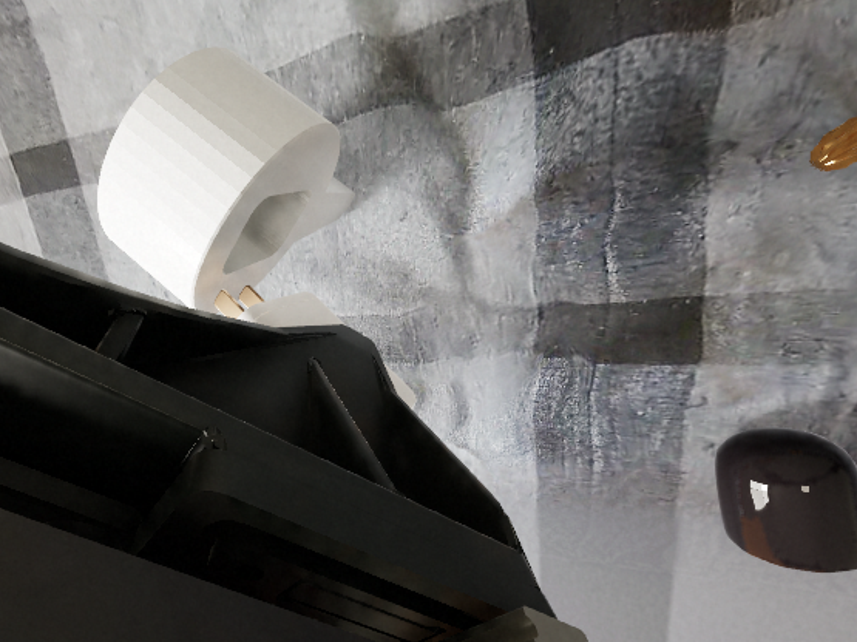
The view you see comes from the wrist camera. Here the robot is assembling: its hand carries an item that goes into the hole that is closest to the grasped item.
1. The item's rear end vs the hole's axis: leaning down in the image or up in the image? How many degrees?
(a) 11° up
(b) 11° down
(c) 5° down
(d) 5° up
c
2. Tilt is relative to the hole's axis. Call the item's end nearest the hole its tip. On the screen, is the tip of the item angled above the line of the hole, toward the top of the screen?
Yes
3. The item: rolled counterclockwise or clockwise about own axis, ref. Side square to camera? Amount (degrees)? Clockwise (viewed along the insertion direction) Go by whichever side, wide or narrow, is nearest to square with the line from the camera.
32° counterclockwise
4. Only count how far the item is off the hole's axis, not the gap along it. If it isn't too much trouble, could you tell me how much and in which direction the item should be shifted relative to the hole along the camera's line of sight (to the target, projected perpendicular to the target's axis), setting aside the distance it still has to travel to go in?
7.4 mm away from the camera
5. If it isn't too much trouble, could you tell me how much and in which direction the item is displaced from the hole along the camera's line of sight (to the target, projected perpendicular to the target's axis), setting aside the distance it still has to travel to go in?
7.4 mm toward the camera
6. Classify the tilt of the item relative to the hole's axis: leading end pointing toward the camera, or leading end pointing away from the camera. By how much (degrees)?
7° away
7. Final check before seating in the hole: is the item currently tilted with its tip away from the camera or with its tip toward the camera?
It is tilted with its tip 7° away from the camera.
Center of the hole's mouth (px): (269, 230)
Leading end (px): (231, 293)
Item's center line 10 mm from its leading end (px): (251, 314)
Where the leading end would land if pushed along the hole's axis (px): (219, 283)
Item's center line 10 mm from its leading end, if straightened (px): (254, 312)
